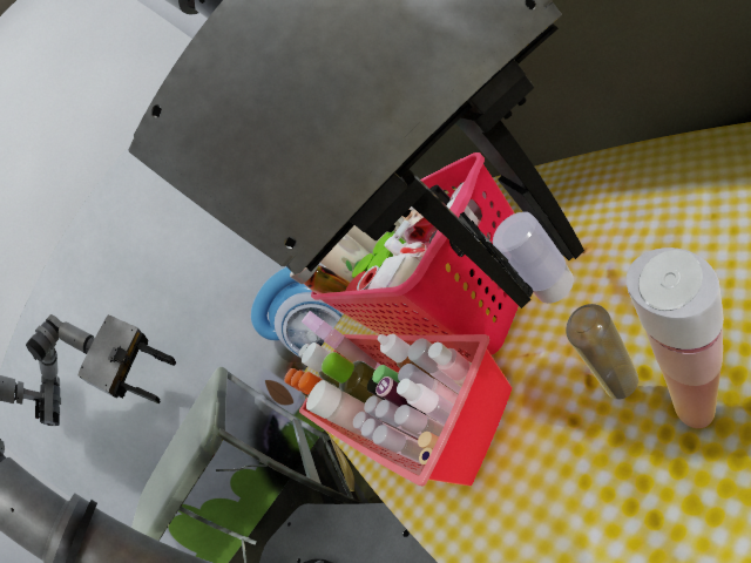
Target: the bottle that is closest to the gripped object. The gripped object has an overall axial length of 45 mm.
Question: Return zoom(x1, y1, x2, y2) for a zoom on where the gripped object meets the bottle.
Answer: zoom(490, 200, 640, 350)
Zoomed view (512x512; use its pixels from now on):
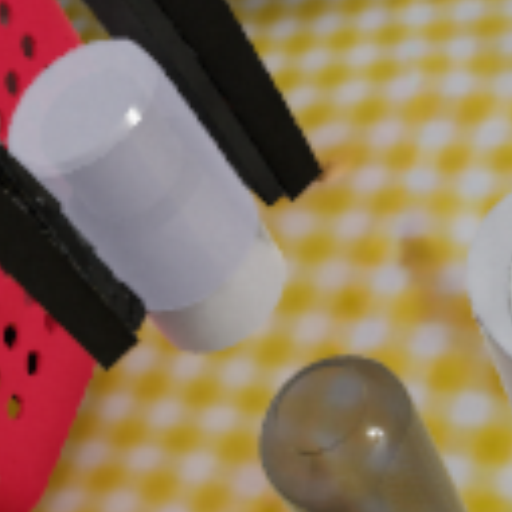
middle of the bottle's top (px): [318, 405]
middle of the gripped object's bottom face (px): [219, 290]
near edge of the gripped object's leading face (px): [250, 334]
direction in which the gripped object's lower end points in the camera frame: [0.72, 0.57, 0.39]
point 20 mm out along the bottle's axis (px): [274, 340]
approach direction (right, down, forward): [0.72, 0.59, 0.35]
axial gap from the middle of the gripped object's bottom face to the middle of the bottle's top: 34.3 mm
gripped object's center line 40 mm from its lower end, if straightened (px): [89, 119]
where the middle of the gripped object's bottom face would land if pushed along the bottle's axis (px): [300, 406]

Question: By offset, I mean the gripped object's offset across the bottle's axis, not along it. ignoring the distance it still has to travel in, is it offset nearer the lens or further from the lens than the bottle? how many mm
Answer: further from the lens, 2.3 mm

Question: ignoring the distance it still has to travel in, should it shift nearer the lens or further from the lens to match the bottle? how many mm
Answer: nearer the lens, 2.3 mm

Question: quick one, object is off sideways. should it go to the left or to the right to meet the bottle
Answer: to the right

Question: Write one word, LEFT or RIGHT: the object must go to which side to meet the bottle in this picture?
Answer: RIGHT

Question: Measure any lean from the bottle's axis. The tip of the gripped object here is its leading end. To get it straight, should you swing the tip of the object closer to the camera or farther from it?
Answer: closer

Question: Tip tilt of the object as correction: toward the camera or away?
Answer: As correction, the tip should be tilted 2.4° toward the camera.
